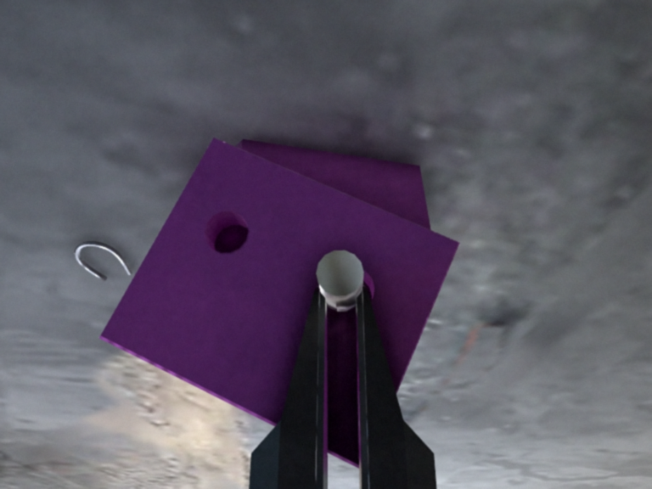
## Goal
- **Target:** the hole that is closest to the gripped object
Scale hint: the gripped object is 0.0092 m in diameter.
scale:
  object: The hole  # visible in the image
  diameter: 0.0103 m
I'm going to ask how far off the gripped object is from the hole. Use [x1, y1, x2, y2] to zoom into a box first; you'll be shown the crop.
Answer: [300, 260, 400, 360]
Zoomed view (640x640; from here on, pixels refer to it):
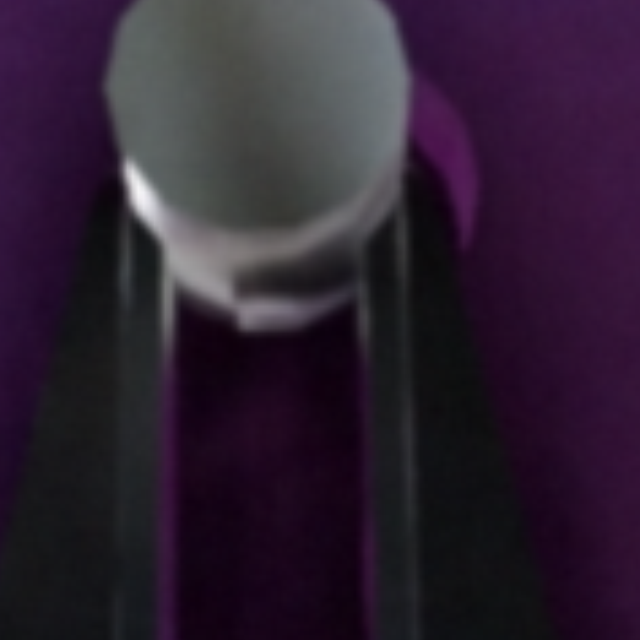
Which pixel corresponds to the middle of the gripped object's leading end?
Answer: (267, 200)
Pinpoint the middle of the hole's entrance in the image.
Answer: (331, 183)
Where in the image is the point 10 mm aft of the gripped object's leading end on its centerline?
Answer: (261, 138)
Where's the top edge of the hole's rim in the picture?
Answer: (329, 40)
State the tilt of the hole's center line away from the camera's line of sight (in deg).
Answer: 11
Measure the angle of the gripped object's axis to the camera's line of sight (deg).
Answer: 11
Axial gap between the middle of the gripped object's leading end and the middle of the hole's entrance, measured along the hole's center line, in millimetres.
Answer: Hard to tell from nearly end-on: roughly 0 to 11 mm. A side view would settle it.
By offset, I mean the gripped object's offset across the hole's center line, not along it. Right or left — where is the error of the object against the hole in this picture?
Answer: Left
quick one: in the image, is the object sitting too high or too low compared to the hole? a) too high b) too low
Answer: b
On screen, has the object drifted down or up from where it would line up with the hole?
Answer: Down
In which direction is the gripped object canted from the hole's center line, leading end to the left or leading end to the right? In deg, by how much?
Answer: 1° right
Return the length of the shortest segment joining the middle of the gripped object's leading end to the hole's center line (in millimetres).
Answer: 2.4
